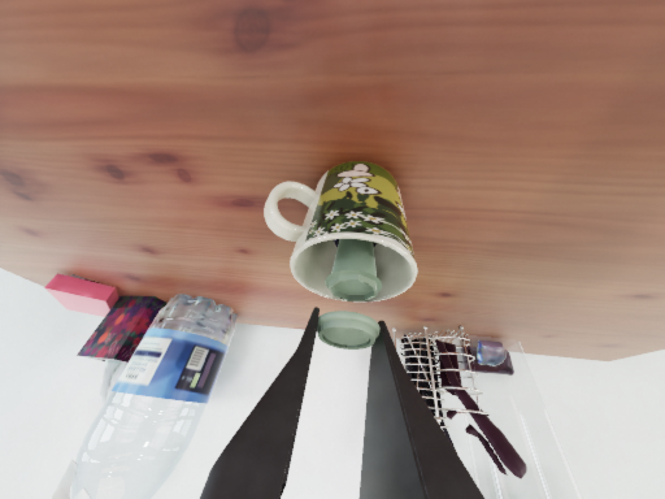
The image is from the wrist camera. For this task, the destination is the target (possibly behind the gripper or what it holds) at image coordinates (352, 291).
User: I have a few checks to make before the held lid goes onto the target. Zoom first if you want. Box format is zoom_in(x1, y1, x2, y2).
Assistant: zoom_in(300, 230, 430, 360)
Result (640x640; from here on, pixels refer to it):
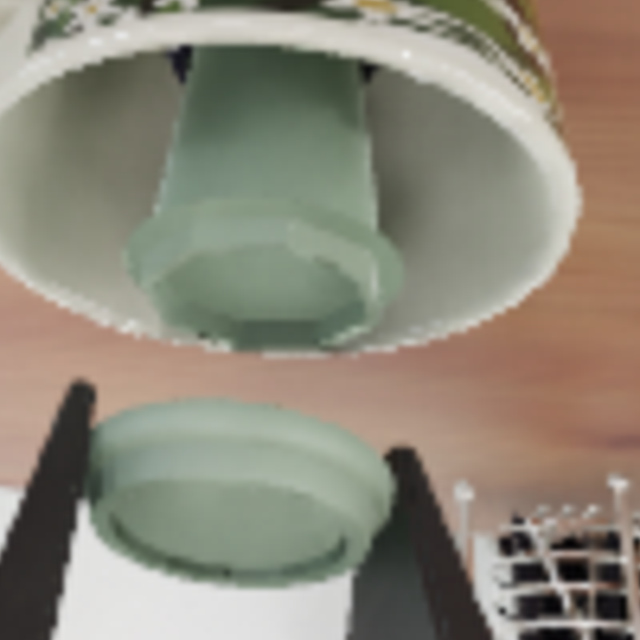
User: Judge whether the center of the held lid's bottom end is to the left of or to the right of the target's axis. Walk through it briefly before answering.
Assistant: Leading end at (231, 475), target at (259, 302)
Gap along the axis ≈ 21.5 mm
Pushed straight on, it lands at (244, 303)
Its miss has a component of 15.5 px to the left
Scale that way ≈ 8.0 px/mm
Offset = 15.5 / 8.0 = 1.9 mm
Answer: Left
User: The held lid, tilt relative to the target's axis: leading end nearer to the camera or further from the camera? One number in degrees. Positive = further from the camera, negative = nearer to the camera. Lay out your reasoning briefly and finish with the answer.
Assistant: If it were straight, the held lid would be seen about 72° from end-on
It's seen about 66° from end-on
Its rear end leans 72 - 66 = 6° nearer to the camera, so its leading end points further from the camera
Answer: 6
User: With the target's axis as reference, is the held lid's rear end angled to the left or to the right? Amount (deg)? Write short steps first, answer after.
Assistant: Leading end at (231, 475)
10 mm back along its center line: (225, 564)
If it were straight, that would be at (225, 567)
The difference has a component of 0.5 px to the right
At about 9.28 px/mm, that's 0.5 / 9.28 = 0.1 mm
Its rear end leans asin(0.1 / 10) = 1° that way, so its leading end points to the left
Answer: Right, 1°
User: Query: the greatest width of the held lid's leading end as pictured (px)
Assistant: 318 px
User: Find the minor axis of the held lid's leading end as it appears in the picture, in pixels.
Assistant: 138 px
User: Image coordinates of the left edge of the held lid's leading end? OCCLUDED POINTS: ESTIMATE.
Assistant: (75, 460)
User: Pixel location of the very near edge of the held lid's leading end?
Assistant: (235, 398)
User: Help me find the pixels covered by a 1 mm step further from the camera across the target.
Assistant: 3.6
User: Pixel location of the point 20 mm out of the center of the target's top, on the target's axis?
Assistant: (249, 461)
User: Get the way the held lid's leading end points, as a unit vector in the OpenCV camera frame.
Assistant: [0.11, -0.73, 0.68]
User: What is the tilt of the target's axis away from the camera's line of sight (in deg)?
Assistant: 63°
